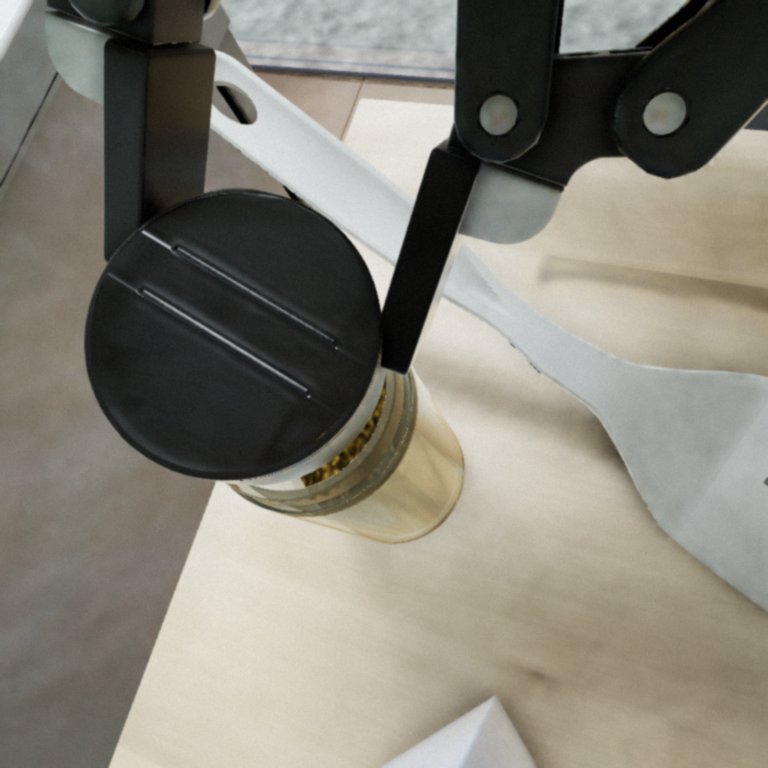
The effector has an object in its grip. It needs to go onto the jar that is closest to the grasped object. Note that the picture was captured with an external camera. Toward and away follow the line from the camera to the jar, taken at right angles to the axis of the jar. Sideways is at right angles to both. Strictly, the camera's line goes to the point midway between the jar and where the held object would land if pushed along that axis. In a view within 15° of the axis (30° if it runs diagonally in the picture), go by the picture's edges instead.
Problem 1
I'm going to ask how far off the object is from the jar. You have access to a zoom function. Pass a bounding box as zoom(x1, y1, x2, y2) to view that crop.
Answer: zoom(20, 170, 430, 580)
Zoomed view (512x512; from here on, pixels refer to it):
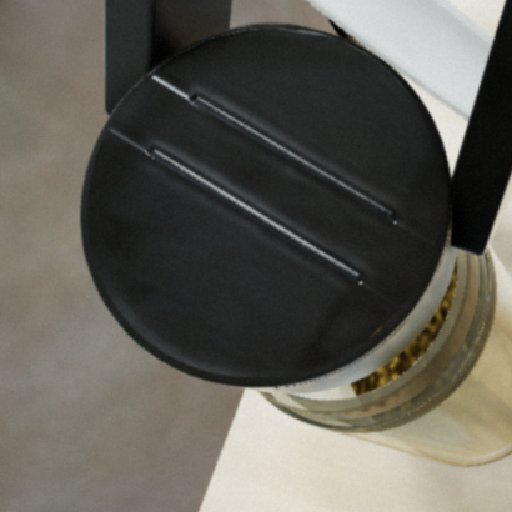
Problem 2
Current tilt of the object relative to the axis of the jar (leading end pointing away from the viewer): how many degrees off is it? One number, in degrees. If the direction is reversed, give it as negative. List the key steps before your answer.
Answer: If it were straight, the object would be seen about 33° from end-on
It's seen about 19° from end-on
Its back end leans 33 - 19 = 14° toward the viewer, so its leading end points away from the viewer
Answer: +14
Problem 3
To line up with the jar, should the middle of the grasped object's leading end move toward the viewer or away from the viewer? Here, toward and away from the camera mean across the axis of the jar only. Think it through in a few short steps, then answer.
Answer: Leading end at (298, 231), jar at (335, 274)
Gap along the axis ≈ 7.6 mm
Pushed straight on, it lands at (318, 248)
Its miss has a component of 29.4 px away from the viewer
Scale that way ≈ 5.4 px/mm
Offset = 29.4 / 5.4 = 5.4 mm
Answer: Toward
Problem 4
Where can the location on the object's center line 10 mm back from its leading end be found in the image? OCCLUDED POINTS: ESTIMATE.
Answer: (282, 215)
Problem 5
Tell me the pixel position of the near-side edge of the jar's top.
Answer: (437, 355)
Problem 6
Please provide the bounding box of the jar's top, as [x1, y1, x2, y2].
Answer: [211, 149, 468, 412]
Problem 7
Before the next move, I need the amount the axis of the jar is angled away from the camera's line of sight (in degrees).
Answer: 29
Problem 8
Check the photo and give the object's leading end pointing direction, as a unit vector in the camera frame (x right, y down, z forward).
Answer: [0.03, 0.18, 0.98]
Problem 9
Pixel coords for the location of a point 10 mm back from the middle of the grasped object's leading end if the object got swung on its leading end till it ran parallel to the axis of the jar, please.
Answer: (268, 207)
